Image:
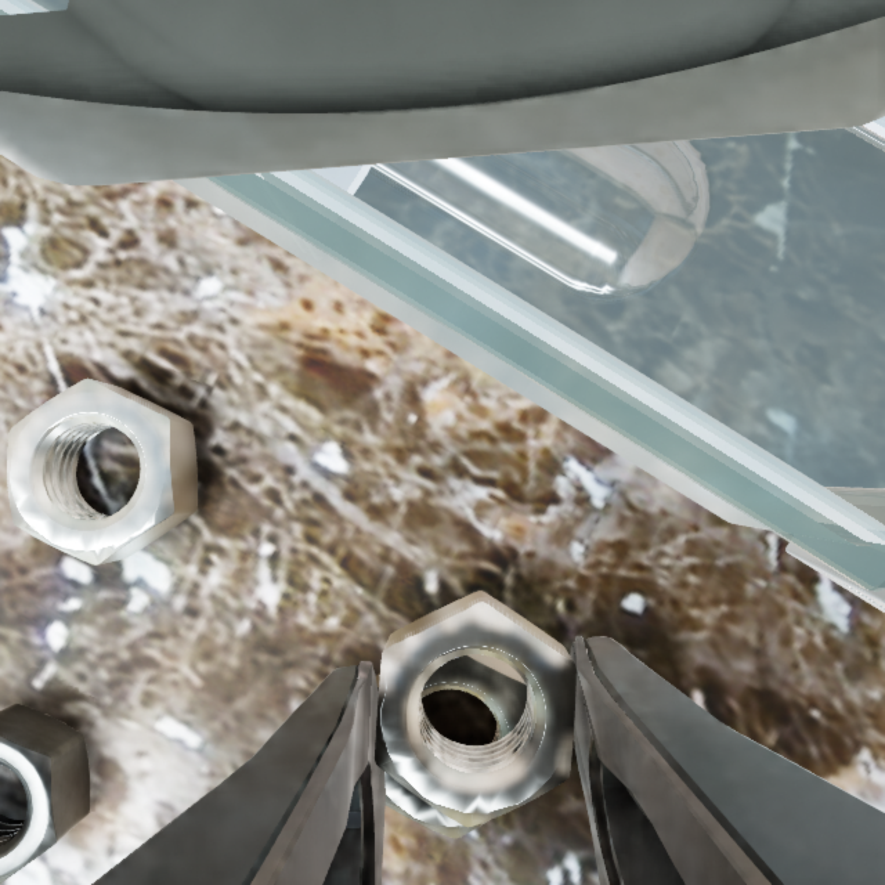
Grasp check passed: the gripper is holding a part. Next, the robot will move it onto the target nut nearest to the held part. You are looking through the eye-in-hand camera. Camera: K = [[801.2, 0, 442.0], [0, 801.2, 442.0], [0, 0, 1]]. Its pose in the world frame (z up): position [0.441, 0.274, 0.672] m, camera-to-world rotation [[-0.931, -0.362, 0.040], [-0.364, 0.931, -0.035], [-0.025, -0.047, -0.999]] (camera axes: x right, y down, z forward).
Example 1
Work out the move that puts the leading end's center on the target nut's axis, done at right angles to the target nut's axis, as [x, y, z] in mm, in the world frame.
[0.1, 8.9, 0.0]
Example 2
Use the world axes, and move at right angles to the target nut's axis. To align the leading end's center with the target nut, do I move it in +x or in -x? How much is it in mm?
+x, 0.1 mm
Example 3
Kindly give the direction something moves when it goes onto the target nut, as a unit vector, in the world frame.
[0.00, 0.00, -1.00]
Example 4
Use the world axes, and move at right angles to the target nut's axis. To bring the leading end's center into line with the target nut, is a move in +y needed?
yes
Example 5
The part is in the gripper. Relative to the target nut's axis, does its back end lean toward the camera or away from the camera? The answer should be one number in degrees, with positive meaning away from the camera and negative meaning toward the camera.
0
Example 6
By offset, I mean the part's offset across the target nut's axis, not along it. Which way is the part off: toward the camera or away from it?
Toward the camera, 8.3 mm.
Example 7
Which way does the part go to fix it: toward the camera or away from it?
Away from the camera, 8.3 mm.
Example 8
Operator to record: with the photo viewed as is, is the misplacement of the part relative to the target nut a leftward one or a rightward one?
Rightward
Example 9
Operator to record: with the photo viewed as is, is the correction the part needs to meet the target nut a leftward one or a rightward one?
Leftward
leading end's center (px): (473, 689)
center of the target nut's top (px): (449, 743)
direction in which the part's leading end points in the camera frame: [0.02, 0.04, 1.00]
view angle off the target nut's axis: 18°
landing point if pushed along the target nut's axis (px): (473, 683)
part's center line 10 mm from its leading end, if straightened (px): (474, 711)
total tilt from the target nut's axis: 0°
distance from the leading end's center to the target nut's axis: 8.9 mm
